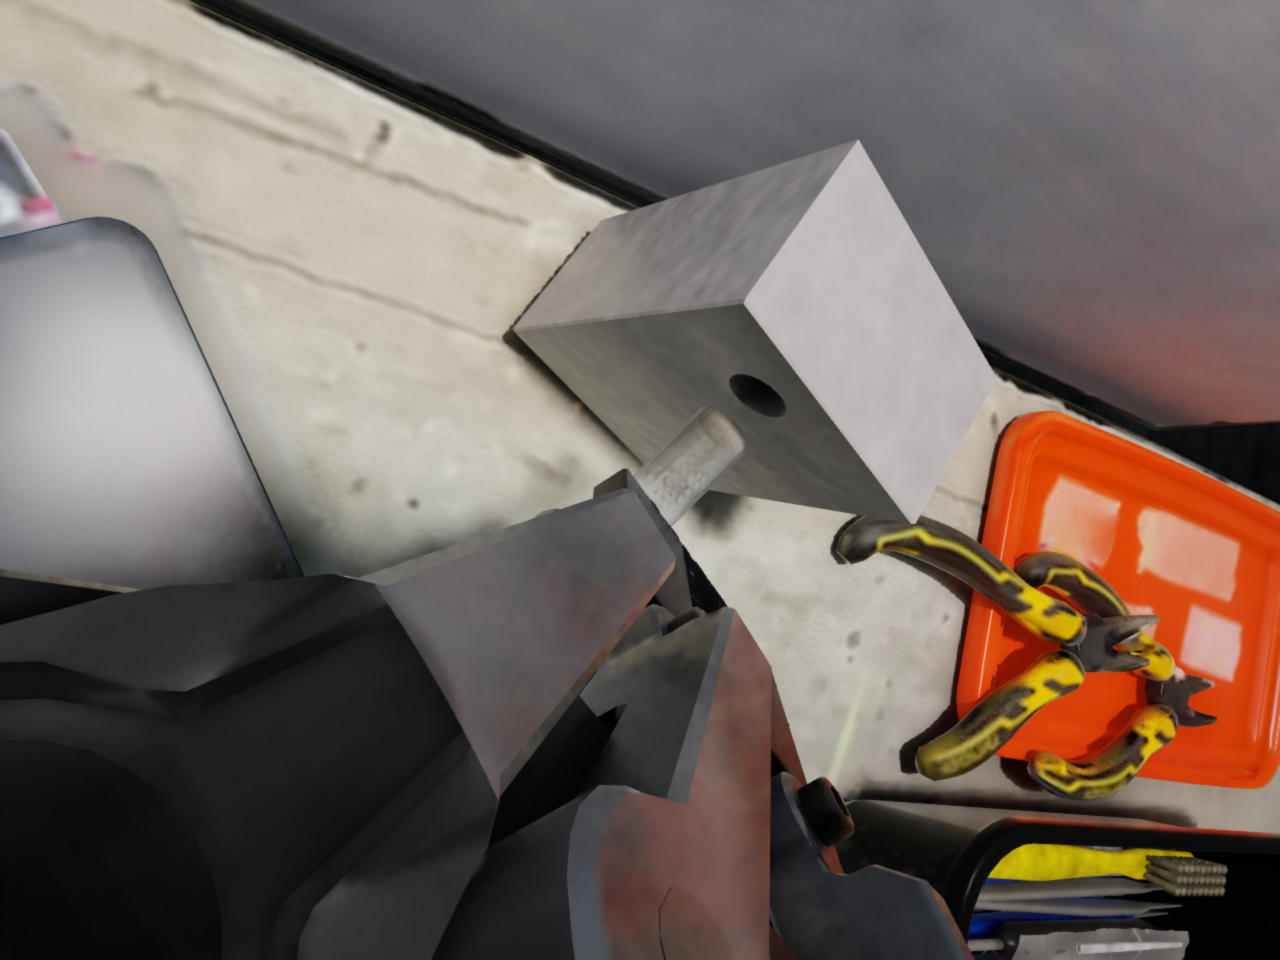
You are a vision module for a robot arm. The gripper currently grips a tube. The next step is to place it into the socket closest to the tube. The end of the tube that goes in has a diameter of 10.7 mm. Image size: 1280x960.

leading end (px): [722, 431]
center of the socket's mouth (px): [757, 396]
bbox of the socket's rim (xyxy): [729, 374, 786, 417]
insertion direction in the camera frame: [0.55, -0.78, 0.29]
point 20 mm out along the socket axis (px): [697, 485]
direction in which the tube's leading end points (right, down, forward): [0.66, -0.65, 0.38]
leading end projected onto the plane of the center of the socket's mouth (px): [750, 390]

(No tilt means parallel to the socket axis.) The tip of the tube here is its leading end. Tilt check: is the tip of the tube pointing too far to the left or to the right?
right

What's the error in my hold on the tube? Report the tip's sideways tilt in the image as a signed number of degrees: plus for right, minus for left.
10°

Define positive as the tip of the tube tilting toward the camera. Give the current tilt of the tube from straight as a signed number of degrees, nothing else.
-6
